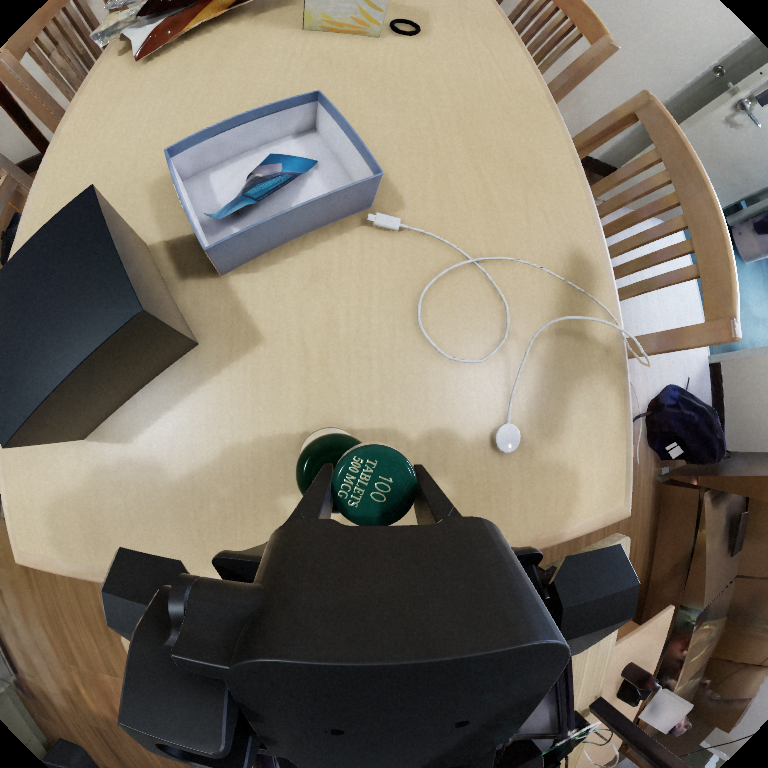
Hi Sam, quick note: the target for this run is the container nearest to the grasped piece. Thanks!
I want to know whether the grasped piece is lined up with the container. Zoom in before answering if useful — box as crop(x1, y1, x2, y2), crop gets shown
crop(260, 370, 430, 540)
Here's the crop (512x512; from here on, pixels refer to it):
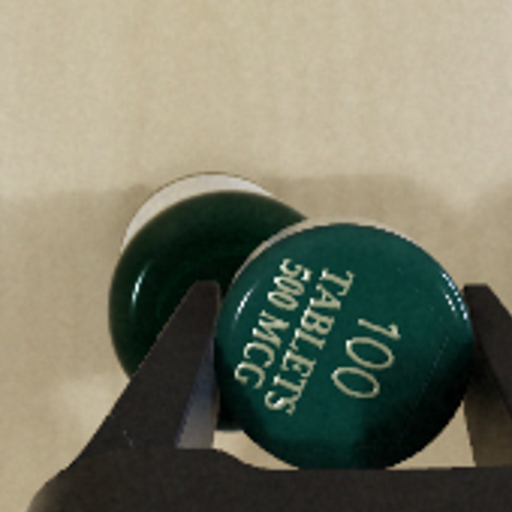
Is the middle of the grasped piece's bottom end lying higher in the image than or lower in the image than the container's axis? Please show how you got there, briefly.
Leading end at (340, 332), container at (241, 339)
Gap along the axis ≈ 15.0 mm
Pushed straight on, it lands at (326, 316)
Its miss has a component of 21.4 px up in the image
Scale that way ≈ 5.42 px/mm
Offset = 21.4 / 5.42 = 3.9 mm
Answer: higher
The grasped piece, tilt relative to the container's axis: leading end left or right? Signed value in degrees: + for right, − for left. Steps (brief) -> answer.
Leading end at (340, 332)
10 mm back along its center line: (342, 344)
If it were straight, that would be at (351, 344)
The difference has a component of 8.6 px left
At about 6.27 px/mm, that's 8.6 / 6.27 = 1.4 mm
Its tail end leans asin(1.4 / 10) = 8° that way, so its leading end points right
Answer: +8
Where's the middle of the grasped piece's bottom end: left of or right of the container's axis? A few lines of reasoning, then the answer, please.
Leading end at (340, 332), container at (241, 339)
Gap along the axis ≈ 15.0 mm
Pushed straight on, it lands at (326, 316)
Its miss has a component of 84.7 px right
Scale that way ≈ 5.54 px/mm
Offset = 84.7 / 5.54 = 15.3 mm
Answer: right
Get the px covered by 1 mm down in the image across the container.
5.4
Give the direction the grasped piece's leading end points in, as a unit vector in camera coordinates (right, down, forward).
[-0.07, 0.07, 1.00]
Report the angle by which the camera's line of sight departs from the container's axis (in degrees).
12°
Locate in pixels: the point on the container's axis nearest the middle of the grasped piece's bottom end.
(249, 357)
